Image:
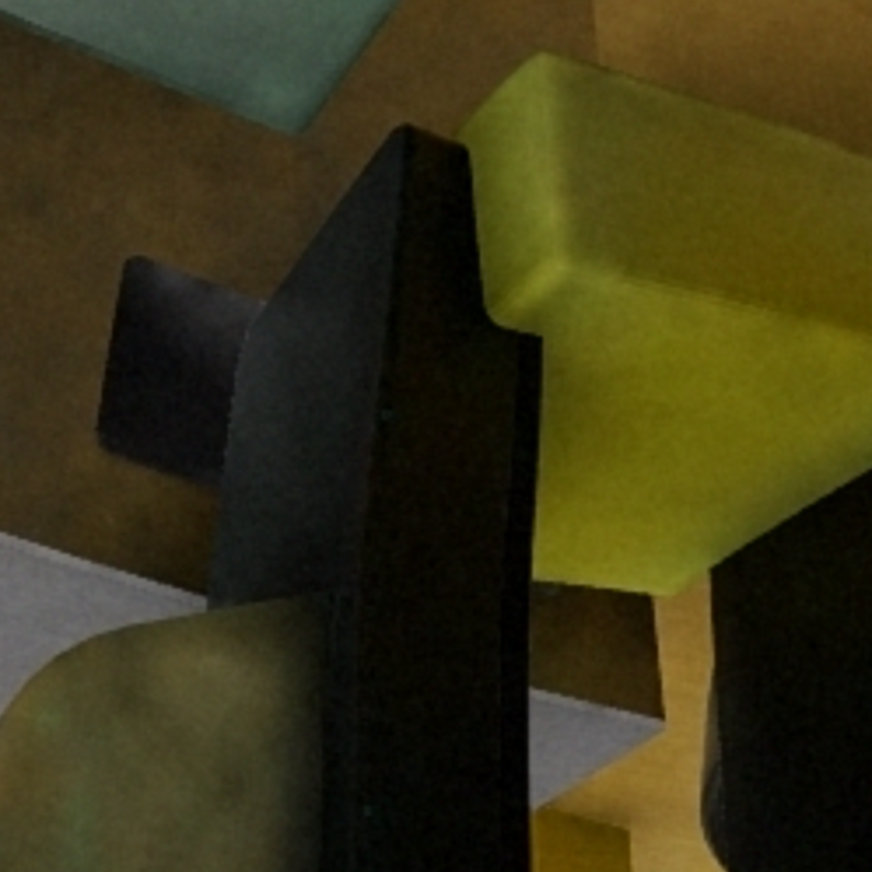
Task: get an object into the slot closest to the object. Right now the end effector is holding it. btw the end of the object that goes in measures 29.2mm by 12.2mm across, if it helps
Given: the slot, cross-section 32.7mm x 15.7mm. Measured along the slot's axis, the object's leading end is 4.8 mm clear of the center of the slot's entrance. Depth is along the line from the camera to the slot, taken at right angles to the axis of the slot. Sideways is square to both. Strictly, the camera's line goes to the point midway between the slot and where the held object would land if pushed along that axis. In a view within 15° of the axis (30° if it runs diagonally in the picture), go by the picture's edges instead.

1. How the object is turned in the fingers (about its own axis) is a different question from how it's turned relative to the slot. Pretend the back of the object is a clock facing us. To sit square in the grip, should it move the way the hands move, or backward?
It should move the way the hands move, 7°.
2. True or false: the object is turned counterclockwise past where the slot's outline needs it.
True
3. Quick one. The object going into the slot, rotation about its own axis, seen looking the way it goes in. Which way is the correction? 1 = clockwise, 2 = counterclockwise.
1
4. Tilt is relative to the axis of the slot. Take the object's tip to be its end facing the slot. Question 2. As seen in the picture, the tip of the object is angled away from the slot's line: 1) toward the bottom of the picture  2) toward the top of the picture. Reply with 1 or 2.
2
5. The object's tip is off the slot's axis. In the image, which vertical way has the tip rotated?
Up
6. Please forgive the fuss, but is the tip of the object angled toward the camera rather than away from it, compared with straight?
No
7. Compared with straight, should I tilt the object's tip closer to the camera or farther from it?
Closer to the camera.
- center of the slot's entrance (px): x=346, y=427
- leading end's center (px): x=469, y=489
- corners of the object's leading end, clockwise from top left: x=253, y=358, x=649, y=438, x=669, y=603, x=251, y=546
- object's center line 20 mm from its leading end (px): x=653, y=344
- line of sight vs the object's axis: 37 degrees
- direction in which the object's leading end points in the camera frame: [-0.54, 0.50, 0.67]
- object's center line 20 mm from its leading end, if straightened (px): x=667, y=307
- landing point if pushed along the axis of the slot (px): x=429, y=525
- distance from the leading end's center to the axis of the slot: 8.1 mm
